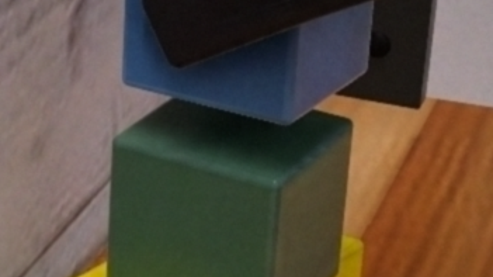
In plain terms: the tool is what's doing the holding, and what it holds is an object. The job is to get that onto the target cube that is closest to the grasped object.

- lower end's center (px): (246, 80)
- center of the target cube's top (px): (235, 126)
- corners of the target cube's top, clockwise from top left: (108, 136), (196, 76), (357, 117), (279, 183)
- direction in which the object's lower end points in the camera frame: [-0.04, 0.93, 0.36]
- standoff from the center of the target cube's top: 7.6 mm
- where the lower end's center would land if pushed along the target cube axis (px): (242, 124)
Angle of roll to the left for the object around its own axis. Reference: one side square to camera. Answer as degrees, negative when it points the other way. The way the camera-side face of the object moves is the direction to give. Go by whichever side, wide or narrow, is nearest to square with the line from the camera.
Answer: 26
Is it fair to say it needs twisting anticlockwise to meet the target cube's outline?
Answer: Yes
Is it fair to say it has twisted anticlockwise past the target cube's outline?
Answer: No
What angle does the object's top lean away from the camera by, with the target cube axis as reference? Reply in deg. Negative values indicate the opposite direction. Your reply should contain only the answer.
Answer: 2
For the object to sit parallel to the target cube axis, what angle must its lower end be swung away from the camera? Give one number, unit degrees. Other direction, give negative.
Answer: 2
